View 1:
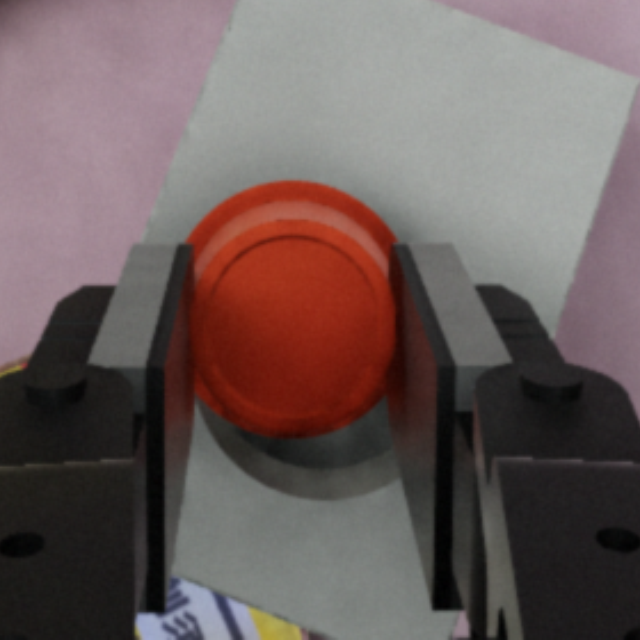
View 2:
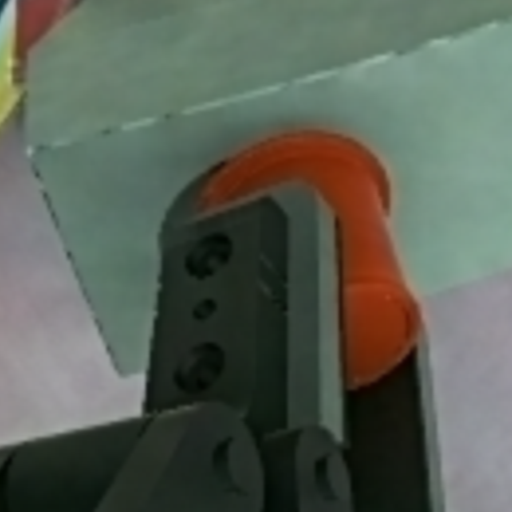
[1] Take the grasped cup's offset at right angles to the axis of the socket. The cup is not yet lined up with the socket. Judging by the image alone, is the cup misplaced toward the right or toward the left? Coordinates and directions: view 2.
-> Toward the right

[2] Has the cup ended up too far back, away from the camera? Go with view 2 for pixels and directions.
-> No

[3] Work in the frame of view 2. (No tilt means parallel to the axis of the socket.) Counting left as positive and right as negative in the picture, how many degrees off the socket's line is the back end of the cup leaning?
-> -2°

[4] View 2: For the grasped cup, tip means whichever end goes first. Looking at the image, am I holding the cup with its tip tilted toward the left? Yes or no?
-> Yes

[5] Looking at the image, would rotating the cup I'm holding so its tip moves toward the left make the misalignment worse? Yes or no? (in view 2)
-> Yes
